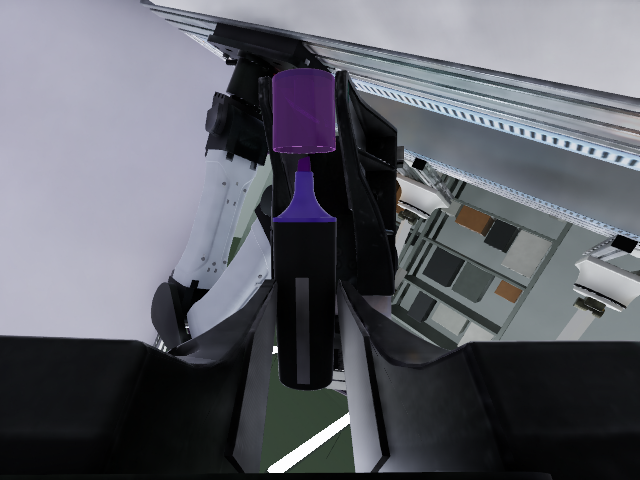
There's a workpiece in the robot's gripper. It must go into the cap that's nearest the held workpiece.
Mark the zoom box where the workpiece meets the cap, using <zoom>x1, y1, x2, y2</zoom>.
<zoom>240, 100, 370, 230</zoom>
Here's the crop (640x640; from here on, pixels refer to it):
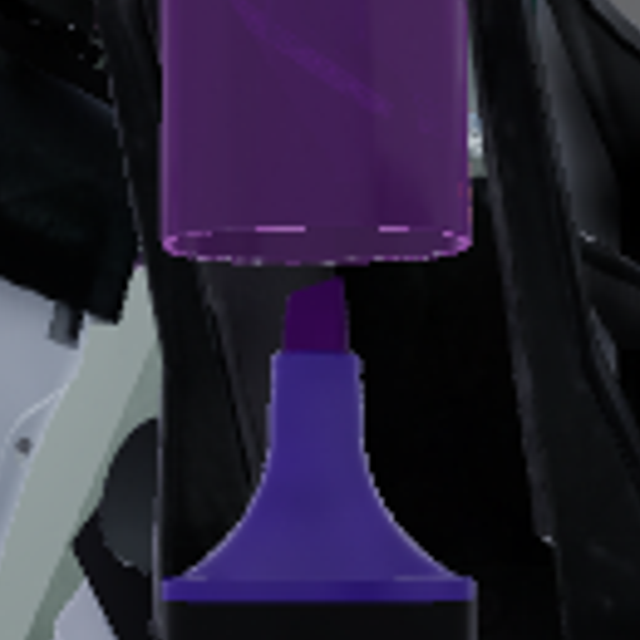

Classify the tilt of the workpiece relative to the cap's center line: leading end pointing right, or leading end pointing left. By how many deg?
0°

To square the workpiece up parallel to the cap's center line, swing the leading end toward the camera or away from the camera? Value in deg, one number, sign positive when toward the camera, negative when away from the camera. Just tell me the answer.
-1

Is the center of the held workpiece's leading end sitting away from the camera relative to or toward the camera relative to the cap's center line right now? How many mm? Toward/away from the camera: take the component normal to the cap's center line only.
Can't tell exactly from this view: probably between 4.0 mm toward and 6.0 mm away. A closer look or another angle would help.

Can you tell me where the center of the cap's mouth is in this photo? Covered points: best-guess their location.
(316,245)

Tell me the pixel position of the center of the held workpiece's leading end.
(316,278)

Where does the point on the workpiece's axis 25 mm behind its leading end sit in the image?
(318,567)

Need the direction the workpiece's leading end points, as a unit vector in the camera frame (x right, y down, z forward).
[0.00, -1.00, -0.09]

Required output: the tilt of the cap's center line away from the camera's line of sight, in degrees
79°

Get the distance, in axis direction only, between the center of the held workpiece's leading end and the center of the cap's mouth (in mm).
3.0 mm

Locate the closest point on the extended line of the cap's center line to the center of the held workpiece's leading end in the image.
(317,281)

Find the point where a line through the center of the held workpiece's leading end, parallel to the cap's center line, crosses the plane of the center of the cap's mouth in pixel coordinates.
(316,242)

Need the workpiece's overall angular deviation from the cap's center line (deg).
1°
